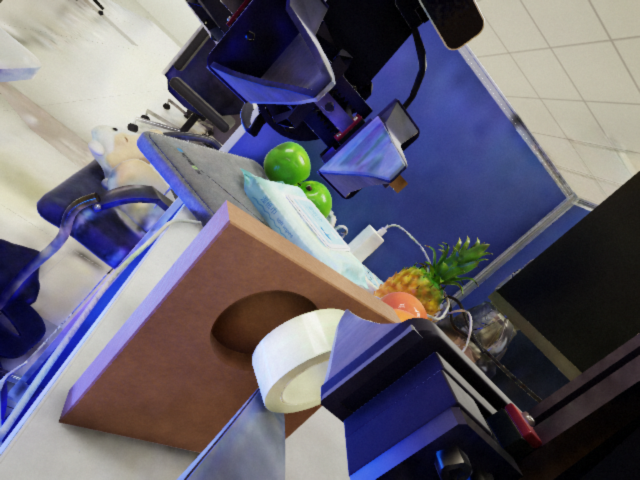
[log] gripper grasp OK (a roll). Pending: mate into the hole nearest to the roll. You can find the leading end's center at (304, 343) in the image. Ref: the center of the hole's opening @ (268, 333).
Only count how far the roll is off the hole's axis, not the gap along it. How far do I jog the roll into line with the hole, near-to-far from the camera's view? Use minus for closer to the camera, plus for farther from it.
+1 mm
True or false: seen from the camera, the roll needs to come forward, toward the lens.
False
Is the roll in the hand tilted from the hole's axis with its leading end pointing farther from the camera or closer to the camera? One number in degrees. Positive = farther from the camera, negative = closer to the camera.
-13
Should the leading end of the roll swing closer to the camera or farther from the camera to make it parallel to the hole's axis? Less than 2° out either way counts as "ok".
farther
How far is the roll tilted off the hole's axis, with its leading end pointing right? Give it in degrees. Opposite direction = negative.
-7
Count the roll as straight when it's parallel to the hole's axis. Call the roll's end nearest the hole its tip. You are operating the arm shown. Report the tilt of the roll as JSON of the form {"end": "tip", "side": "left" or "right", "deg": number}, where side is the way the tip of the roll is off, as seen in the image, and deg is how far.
{"end": "tip", "side": "left", "deg": 7}
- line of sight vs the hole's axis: 46°
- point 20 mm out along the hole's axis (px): (275, 369)
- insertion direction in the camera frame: [-0.26, -0.51, 0.82]
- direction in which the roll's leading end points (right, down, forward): [-0.39, -0.66, 0.64]
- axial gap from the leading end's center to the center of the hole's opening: 12 mm
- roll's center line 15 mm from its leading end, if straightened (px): (313, 371)
